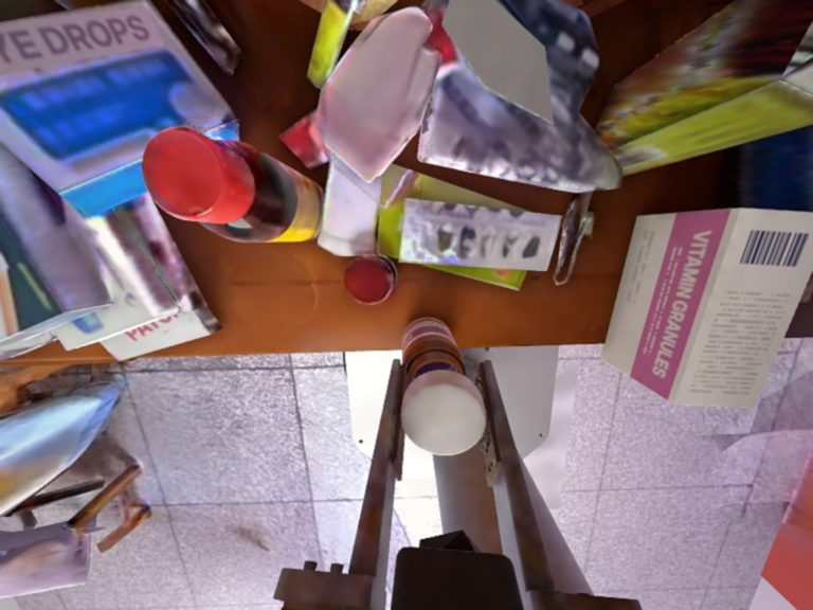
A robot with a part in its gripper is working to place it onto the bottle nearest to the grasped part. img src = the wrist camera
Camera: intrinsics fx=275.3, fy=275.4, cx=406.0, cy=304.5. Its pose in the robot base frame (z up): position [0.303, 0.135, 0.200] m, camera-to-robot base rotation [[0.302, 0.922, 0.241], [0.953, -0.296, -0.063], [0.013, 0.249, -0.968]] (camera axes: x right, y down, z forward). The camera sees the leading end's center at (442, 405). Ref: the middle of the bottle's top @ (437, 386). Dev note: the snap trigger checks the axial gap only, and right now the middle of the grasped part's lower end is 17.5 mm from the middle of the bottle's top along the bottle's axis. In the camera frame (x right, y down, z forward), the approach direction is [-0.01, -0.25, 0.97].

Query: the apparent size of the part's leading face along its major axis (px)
80
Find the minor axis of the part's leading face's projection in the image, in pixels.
69
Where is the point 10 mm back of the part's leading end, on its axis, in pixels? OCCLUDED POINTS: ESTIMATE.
(443, 419)
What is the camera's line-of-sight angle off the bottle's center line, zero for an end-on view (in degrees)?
32
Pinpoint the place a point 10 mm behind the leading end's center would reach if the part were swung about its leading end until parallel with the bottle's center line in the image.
(445, 419)
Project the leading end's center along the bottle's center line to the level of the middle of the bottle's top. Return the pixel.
(437, 385)
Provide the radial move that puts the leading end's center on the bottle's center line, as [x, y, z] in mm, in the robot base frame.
[0.2, -0.3, 0.0]
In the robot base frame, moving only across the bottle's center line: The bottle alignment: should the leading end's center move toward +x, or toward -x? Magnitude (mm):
0.2 mm +x
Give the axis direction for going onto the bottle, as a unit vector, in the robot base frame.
[0.00, 0.00, -1.00]
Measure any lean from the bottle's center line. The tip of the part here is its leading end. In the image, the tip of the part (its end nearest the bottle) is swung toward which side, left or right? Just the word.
right
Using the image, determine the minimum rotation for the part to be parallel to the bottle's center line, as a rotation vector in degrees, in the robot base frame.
[-6, 2, 0]
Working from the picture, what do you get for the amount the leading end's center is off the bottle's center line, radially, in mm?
0.3
